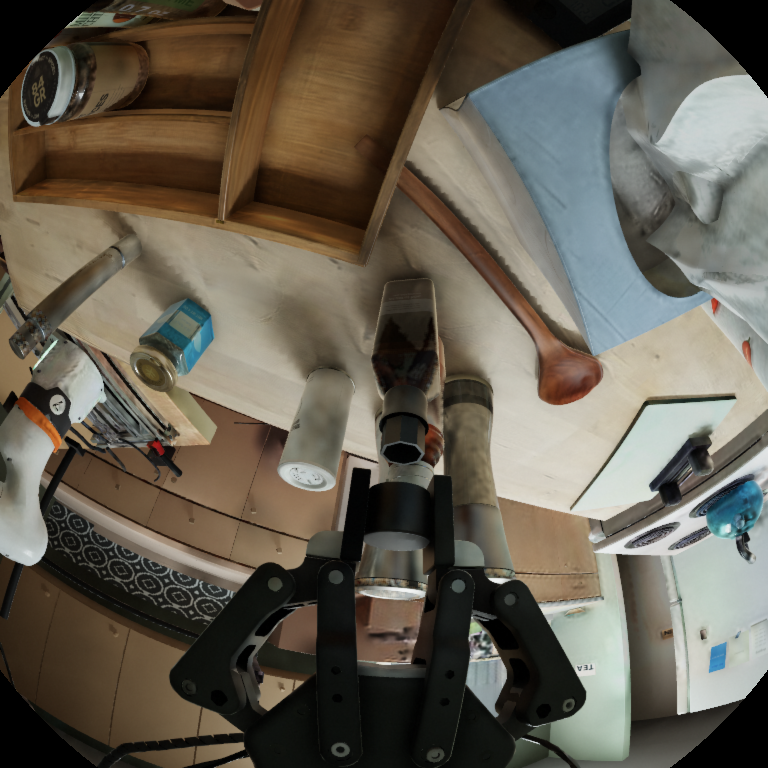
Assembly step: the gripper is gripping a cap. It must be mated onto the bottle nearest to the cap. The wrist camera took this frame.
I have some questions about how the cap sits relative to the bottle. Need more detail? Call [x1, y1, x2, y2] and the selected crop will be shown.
[300, 360, 530, 590]
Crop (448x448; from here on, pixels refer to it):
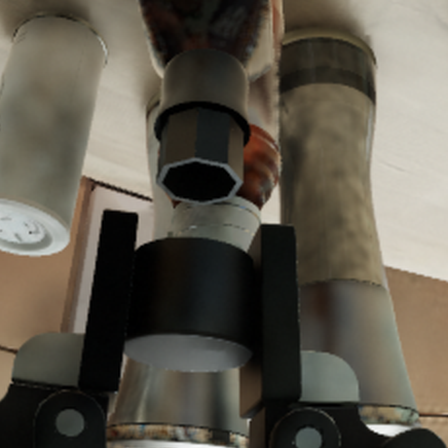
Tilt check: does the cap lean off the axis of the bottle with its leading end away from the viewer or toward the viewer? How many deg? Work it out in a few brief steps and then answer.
Leading end at (192,264)
20 mm back along its center line: (186,354)
If it were straight, that would be at (185,353)
The difference has a component of 0.4 px away from the viewer
At about 1.5 px/mm, that's 0.4 / 1.5 = 0.3 mm
Its tail end leans asin(0.3 / 20) = 1° that way, so its leading end points toward the viewer
=> toward, 1 deg
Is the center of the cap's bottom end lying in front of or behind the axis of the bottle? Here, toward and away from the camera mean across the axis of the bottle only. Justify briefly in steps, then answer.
Leading end at (192,264), bottle at (198,182)
Gap along the axis ≈ 28.5 mm
Pushed straight on, it lands at (200,155)
Its miss has a component of 27.7 px toward the viewer
Scale that way ≈ 2.3 px/mm
Offset = 27.7 / 2.3 = 12.0 mm
=> in front
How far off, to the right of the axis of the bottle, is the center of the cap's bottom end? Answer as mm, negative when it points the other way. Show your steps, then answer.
Leading end at (192,264), bottle at (198,182)
Gap along the axis ≈ 28.5 mm
Pushed straight on, it lands at (200,155)
Its miss has a component of 0.1 px to the right
Scale that way ≈ 4.13 px/mm
Offset = 0.1 / 4.13 = 0.0 mm
=> 0.0
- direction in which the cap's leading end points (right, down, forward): [0.09, -0.72, 0.69]
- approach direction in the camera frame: [0.09, -0.71, 0.70]
